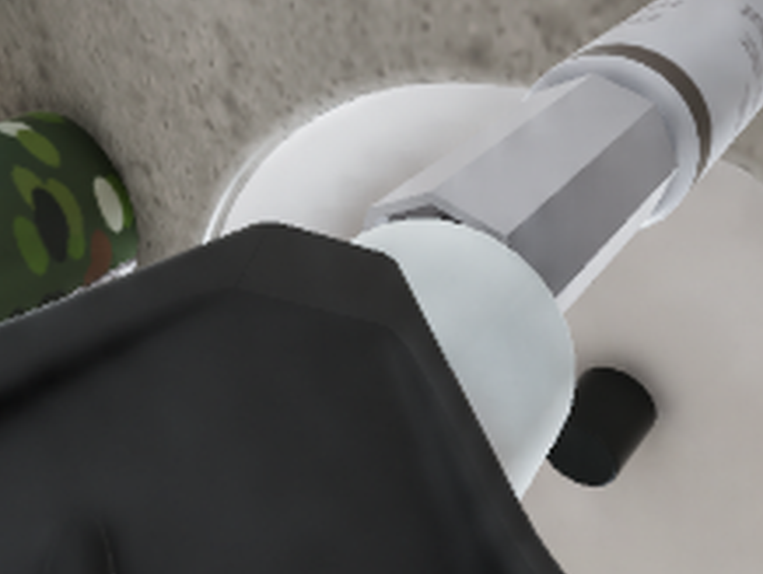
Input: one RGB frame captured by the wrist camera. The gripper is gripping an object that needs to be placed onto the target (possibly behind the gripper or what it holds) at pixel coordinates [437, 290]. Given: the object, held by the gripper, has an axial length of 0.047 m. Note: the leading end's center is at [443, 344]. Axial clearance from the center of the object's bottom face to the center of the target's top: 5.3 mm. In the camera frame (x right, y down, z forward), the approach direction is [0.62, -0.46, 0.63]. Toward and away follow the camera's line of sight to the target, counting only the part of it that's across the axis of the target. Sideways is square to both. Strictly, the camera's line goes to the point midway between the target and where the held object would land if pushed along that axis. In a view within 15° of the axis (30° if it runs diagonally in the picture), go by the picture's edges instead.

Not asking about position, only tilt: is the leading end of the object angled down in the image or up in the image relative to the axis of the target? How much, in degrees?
0°
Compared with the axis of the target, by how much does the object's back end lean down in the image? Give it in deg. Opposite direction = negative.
0
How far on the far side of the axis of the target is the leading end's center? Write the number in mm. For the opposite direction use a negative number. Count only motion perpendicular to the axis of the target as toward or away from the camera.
0
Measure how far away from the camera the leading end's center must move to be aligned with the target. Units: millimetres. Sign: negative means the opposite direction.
0
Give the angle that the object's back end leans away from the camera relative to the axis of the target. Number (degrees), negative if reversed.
-12
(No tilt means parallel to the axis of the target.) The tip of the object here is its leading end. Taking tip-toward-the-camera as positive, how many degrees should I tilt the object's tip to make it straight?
12 degrees
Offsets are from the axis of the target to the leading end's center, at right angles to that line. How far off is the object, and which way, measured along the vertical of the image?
5 mm toward the bottom
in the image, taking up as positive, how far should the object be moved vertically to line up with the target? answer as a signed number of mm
+5 mm
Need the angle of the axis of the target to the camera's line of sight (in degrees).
44°
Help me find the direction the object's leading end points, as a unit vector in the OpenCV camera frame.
[0.53, -0.34, 0.78]
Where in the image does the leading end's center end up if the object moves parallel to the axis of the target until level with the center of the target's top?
[467, 320]
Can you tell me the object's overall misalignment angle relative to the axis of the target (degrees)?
12°
